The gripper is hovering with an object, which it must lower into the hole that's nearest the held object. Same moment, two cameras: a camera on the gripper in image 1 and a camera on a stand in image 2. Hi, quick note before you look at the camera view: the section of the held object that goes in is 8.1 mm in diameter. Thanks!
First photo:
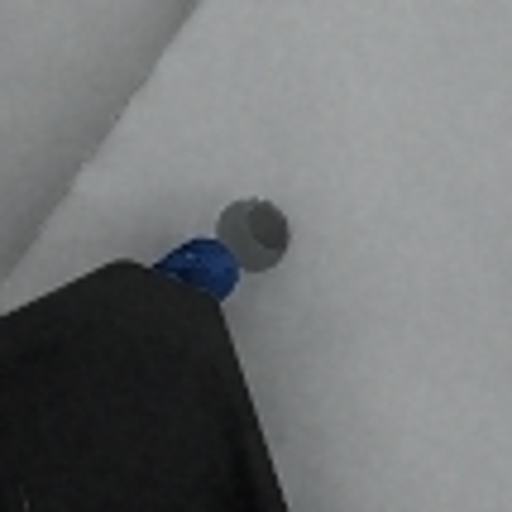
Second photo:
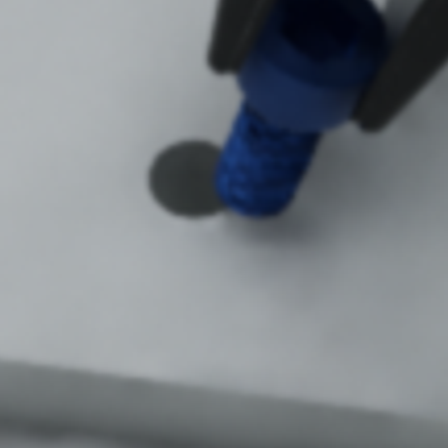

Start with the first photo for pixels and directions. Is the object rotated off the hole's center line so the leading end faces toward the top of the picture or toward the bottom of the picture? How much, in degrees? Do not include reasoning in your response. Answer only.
up, 8°
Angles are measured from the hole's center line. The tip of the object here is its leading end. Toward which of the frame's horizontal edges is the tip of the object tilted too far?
Toward the top edge
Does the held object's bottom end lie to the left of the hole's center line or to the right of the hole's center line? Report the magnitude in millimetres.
left, 4.9 mm
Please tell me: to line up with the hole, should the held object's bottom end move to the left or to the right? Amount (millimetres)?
right, 4.9 mm
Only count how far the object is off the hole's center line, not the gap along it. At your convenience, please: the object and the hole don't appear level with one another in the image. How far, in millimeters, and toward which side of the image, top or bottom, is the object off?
Toward the bottom, 3.9 mm
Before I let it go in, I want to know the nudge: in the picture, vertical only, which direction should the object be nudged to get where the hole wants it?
Up
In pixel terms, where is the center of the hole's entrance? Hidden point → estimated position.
(252, 234)
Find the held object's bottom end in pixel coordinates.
(207, 268)
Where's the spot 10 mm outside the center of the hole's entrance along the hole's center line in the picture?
(229, 249)
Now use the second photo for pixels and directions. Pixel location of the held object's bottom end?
(253, 185)
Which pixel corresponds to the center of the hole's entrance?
(194, 178)
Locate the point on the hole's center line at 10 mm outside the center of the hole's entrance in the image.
(196, 121)
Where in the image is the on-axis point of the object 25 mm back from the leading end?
(312, 47)
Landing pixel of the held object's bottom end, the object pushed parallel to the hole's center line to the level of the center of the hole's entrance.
(252, 199)
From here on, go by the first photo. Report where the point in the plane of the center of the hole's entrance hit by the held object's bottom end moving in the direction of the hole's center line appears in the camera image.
(213, 264)
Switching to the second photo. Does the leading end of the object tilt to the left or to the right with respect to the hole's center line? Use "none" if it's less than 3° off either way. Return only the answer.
left
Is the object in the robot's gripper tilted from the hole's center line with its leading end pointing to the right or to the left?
left
